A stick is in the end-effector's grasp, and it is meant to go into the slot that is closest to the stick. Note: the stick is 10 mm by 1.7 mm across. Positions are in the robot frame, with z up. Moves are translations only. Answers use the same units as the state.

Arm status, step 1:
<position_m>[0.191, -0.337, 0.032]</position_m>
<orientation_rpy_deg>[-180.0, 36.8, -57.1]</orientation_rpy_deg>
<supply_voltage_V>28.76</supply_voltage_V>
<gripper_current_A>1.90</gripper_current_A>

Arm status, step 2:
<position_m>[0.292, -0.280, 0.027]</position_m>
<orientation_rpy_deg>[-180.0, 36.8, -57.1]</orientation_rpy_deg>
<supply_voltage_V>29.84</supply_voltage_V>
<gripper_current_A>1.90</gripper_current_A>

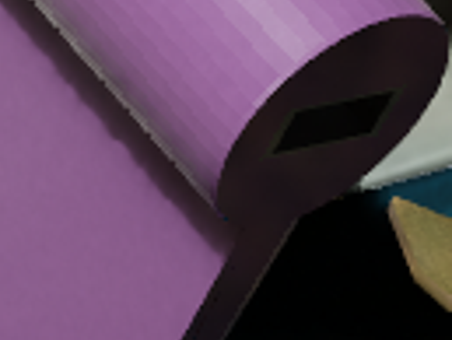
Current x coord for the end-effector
0.292 m
